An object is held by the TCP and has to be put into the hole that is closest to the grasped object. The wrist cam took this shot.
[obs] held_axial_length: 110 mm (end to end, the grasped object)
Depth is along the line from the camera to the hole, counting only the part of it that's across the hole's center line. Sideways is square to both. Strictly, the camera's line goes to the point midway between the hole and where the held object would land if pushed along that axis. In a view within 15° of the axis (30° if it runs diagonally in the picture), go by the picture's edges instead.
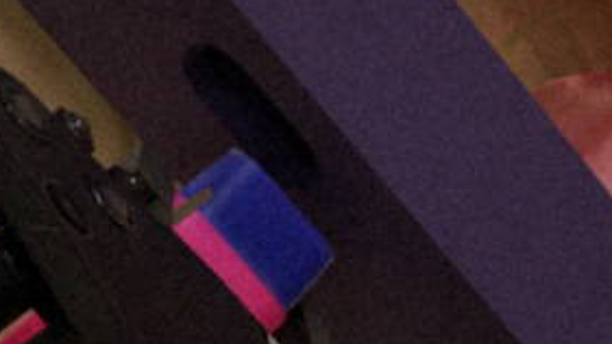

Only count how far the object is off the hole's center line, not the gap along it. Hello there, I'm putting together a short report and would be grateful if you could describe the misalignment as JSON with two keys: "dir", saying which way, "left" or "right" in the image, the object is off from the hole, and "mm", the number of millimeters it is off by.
{"dir": "right", "mm": 12.8}
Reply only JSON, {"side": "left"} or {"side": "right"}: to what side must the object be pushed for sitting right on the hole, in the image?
{"side": "left"}
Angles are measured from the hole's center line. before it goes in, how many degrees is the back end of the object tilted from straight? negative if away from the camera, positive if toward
-14°
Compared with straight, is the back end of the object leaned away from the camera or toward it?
Away from the camera
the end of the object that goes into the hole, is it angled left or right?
right
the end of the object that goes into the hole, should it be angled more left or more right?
left
